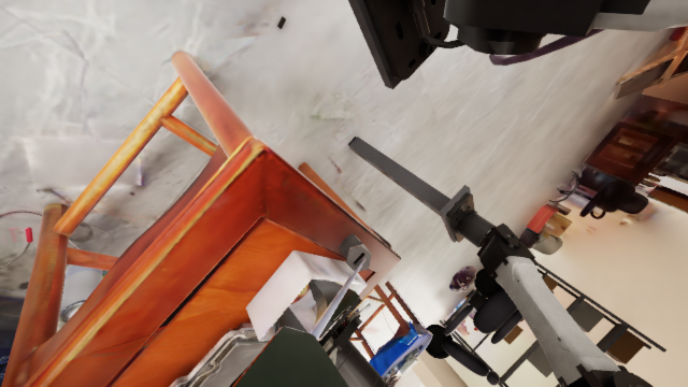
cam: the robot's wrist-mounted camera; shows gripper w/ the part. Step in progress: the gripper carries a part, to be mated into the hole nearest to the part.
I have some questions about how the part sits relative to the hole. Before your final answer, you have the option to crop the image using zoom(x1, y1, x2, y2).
zoom(300, 200, 410, 310)
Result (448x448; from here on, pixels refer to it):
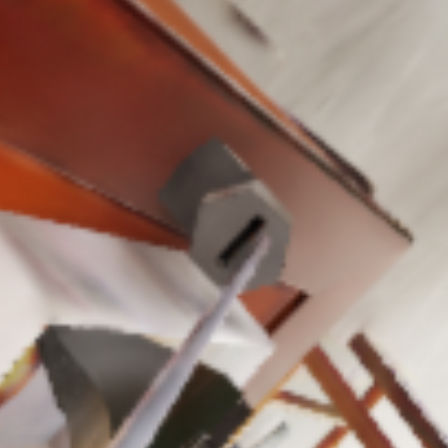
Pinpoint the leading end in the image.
(247, 262)
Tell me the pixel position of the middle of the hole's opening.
(239, 243)
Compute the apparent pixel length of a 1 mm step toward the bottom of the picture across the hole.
3.2
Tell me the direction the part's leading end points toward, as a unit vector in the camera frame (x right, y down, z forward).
[0.15, 0.14, 0.98]
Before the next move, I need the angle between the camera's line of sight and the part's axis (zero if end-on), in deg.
9°
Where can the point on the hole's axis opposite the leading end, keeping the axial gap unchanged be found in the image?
(239, 243)
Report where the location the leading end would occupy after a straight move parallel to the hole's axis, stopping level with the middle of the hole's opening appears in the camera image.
(248, 261)
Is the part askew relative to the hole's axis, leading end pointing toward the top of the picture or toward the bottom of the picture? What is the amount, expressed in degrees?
down, 2°
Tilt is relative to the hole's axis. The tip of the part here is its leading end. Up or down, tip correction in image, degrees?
Up 2°
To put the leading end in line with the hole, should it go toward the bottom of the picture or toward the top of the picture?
up
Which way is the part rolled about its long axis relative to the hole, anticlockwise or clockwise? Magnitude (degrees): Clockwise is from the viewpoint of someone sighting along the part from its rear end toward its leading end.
anticlockwise, 5°
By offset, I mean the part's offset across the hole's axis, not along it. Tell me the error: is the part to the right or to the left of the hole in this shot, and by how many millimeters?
To the right, 2.7 millimeters
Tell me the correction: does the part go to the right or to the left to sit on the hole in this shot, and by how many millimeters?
To the left, 2.7 millimeters
